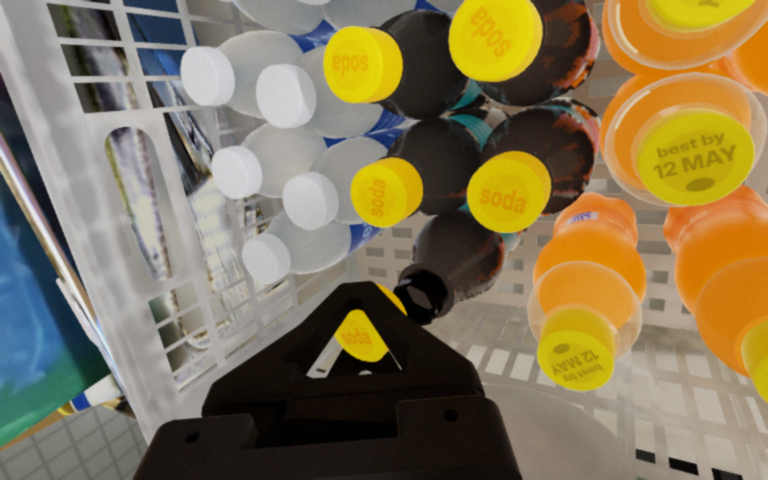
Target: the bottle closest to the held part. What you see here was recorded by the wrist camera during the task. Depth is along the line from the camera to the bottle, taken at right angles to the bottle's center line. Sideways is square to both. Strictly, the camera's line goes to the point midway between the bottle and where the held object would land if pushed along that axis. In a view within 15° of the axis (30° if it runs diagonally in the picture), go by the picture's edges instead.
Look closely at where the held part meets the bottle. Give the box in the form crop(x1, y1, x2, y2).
crop(320, 240, 460, 380)
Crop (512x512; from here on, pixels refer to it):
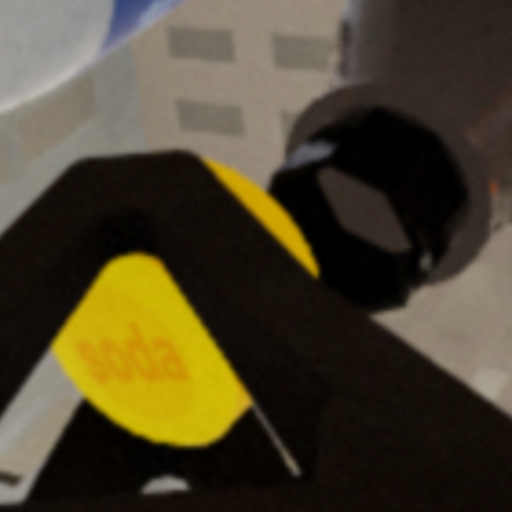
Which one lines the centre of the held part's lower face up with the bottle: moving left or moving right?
Right
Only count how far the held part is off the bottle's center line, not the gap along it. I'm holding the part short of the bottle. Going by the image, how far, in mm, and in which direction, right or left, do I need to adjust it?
9 mm, right
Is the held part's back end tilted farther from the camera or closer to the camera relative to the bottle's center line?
Farther
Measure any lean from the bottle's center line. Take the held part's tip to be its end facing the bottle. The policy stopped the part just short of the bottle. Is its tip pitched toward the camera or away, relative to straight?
Its tip is pitched toward the camera.
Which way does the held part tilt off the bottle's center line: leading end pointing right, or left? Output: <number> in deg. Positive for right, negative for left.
0.0
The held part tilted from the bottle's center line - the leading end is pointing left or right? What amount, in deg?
0.0 degrees
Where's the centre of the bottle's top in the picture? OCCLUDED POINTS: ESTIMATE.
(338, 240)
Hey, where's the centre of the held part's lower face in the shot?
(222, 255)
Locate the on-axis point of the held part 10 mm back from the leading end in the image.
(173, 304)
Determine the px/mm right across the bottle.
8.1
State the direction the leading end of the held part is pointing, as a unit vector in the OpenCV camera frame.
[0.55, -0.44, 0.71]
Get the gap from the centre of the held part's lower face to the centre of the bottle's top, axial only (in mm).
14
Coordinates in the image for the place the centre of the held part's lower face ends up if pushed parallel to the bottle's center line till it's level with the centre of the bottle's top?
(275, 202)
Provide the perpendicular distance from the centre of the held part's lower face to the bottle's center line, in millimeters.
9
